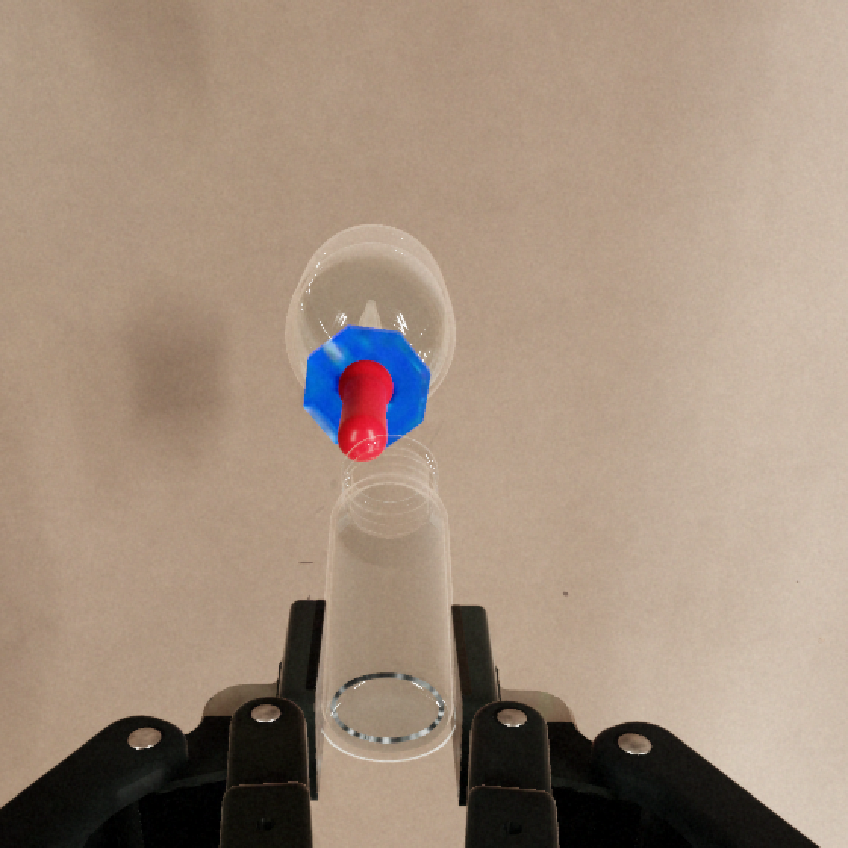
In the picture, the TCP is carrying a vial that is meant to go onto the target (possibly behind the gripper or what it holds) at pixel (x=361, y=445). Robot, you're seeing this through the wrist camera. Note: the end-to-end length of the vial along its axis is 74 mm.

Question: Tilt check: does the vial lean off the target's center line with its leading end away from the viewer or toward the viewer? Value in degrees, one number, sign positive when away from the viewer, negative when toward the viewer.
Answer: -14
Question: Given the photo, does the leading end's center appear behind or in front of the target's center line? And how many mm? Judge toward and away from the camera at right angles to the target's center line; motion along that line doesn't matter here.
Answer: 1.6 mm behind
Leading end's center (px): x=389, y=471
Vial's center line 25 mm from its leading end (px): x=389, y=542
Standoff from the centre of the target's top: 11.1 mm
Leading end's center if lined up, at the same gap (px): x=360, y=464
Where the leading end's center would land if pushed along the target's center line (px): x=389, y=452
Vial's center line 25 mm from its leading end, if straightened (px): x=389, y=519
